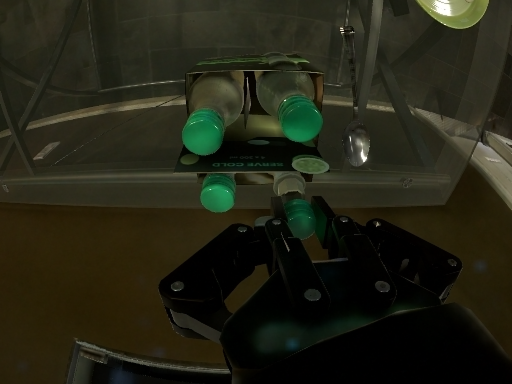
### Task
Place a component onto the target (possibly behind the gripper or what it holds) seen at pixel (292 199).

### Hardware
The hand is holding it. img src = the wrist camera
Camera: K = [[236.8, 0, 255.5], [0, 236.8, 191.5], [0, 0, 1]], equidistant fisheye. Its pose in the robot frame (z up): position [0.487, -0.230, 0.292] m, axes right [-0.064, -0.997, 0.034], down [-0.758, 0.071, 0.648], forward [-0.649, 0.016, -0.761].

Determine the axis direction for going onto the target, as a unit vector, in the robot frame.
[0.00, 0.00, -1.00]
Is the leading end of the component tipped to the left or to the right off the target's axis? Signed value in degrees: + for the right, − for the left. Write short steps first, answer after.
Leading end at (295, 212)
10 mm back along its center line: (297, 221)
If it were straight, that would be at (297, 222)
The difference has a component of 0.2 px to the right
At about 1.44 px/mm, that's 0.2 / 1.44 = 0.1 mm
Its tail end leans asin(0.1 / 10) = 1° that way, so its leading end points to the left
Answer: -1
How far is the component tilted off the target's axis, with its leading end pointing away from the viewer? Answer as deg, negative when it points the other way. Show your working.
Leading end at (295, 212)
10 mm back along its center line: (297, 221)
If it were straight, that would be at (297, 222)
The difference has a component of 0.6 px toward the viewer
At about 0.94 px/mm, that's 0.6 / 0.94 = 0.6 mm
Its tail end leans asin(0.6 / 10) = 3° that way, so its leading end points away from the viewer
Answer: +3
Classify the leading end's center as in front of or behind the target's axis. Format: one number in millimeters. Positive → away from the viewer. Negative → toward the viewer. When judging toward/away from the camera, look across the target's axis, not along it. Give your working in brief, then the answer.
Leading end at (295, 212), target at (292, 199)
Gap along the axis ≈ 9.0 mm
Pushed straight on, it lands at (293, 203)
Its miss has a component of 4.2 px away from the viewer
Scale that way ≈ 0.96 px/mm
Offset = 4.2 / 0.96 = 4.4 mm
Answer: +4.4
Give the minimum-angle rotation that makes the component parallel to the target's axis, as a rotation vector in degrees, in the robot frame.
[0, -3, 0]
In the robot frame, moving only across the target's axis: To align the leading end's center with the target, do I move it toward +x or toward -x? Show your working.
Move to the right ≈ -0.2 mm, along [0.20, -0.98, 0.00]
Move away from the viewer ≈ -4.4 mm, along [-0.98, -0.20, 0.00]
x: -0.2 × 0.2 + -4.4 × -0.98 = 4.3 mm
Answer: +x
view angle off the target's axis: 44°
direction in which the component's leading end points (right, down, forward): [-0.03, -0.60, 0.80]
